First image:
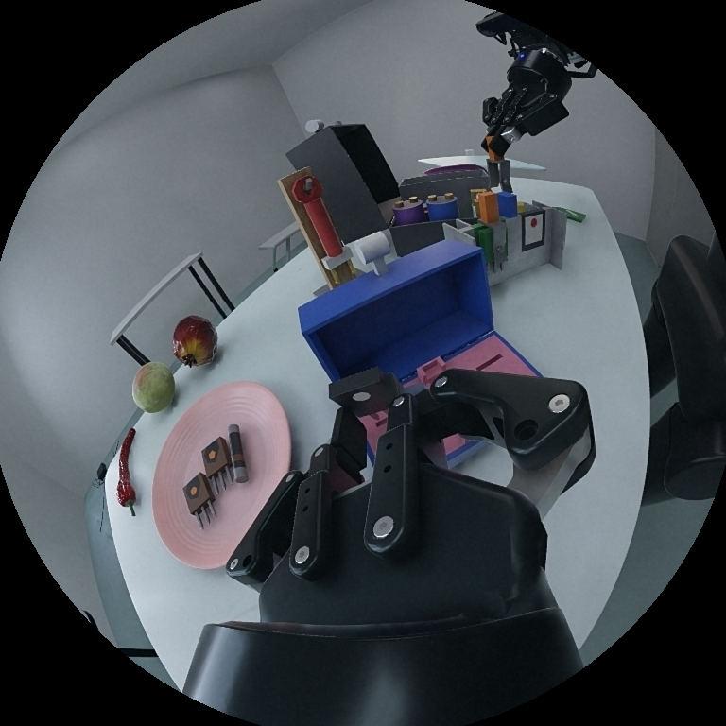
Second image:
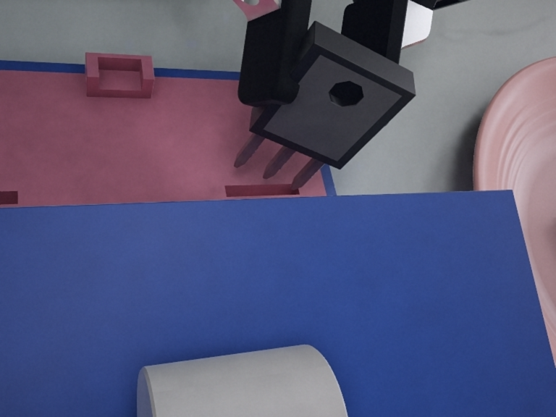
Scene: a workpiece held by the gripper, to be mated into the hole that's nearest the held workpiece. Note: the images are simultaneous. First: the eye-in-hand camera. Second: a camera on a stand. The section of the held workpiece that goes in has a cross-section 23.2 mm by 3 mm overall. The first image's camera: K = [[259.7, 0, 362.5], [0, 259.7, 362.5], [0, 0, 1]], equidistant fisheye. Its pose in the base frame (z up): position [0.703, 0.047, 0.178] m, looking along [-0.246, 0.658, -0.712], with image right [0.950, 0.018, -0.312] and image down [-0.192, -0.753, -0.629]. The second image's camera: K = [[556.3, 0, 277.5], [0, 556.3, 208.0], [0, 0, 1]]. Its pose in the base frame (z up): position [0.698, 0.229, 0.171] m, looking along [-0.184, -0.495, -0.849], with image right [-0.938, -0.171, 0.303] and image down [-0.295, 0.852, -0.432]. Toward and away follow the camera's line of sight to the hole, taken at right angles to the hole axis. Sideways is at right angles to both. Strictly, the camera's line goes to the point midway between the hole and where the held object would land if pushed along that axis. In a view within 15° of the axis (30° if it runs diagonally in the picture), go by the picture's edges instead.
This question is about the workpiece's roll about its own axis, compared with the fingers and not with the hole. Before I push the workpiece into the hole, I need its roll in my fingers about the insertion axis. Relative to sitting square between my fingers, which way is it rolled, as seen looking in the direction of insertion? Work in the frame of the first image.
Clockwise

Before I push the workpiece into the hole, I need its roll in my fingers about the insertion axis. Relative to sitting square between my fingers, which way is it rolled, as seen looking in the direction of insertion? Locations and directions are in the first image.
Clockwise

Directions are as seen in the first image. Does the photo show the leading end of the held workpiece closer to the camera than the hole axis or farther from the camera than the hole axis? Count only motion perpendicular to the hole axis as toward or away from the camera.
closer

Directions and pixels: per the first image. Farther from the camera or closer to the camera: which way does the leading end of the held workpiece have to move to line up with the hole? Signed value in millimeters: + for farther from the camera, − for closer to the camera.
1.6

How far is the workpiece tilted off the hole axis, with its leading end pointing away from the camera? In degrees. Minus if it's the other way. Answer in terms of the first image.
5.0

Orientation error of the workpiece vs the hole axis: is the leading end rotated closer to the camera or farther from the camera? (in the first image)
farther

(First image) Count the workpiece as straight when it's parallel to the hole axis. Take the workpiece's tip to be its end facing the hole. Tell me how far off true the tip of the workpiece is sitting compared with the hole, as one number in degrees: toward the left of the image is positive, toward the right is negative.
-12.1°

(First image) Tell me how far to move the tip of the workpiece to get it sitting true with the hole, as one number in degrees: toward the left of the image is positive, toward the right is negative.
12.1°

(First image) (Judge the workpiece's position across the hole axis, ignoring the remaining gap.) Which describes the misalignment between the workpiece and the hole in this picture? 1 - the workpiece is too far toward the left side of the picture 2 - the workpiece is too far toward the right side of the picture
2

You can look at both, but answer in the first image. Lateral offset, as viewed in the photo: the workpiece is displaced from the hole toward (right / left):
Right

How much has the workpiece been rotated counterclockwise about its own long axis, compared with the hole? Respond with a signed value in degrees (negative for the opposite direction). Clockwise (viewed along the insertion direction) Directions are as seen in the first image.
-18.3

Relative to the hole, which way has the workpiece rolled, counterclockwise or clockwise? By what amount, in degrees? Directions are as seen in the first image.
clockwise, 18.3 degrees

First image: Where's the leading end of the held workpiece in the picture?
[392, 414]

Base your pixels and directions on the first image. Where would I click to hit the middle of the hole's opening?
[391, 417]

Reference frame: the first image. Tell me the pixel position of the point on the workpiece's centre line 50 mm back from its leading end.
[356, 385]

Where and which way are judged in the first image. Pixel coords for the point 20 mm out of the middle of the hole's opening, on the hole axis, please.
[384, 402]

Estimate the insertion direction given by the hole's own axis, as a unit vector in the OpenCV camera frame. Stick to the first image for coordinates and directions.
[0.31, 0.63, 0.71]

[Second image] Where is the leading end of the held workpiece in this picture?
[264, 177]

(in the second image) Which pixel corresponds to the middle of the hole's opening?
[263, 190]

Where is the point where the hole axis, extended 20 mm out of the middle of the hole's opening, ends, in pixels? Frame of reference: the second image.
[282, 158]

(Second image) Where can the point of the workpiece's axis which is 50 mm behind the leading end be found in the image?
[357, 69]

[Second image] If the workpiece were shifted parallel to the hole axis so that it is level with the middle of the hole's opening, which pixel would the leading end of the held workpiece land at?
[259, 185]

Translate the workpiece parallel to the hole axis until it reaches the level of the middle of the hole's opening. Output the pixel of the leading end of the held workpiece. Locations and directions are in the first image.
[393, 418]

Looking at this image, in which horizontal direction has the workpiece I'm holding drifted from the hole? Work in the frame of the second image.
To the left.

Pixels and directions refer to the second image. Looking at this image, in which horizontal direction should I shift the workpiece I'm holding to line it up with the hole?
To the right.

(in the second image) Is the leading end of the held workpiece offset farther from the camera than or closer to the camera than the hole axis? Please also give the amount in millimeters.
farther, 0.8 mm

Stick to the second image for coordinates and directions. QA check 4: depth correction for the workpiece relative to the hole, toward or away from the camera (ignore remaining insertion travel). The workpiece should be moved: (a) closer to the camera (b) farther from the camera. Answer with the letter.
a
